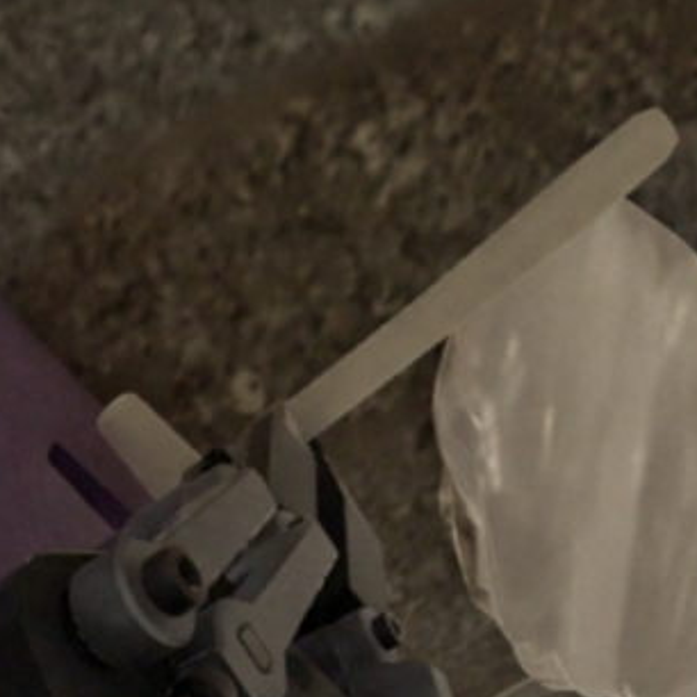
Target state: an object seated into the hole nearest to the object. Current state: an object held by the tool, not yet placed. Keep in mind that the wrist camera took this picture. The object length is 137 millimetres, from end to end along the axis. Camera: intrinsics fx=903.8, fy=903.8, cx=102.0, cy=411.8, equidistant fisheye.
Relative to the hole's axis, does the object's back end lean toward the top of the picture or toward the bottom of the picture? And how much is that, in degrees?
down, 1 deg
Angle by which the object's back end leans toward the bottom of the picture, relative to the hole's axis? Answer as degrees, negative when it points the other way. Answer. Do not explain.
1
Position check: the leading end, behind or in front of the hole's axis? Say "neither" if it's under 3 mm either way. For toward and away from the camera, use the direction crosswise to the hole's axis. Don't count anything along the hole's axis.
behind
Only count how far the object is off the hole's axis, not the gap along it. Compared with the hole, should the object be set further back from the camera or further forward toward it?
Further forward
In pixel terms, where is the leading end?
[172, 517]
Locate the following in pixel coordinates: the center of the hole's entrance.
[141, 540]
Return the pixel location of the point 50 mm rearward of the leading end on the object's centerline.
[358, 375]
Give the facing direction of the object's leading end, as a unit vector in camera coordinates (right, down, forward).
[-0.74, 0.60, 0.29]
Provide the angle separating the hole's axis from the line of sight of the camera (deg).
69 deg
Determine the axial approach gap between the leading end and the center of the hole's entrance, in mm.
4.9 mm
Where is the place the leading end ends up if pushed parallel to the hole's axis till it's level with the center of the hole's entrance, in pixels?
[155, 530]
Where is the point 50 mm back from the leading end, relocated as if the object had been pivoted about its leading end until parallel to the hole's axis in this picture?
[356, 372]
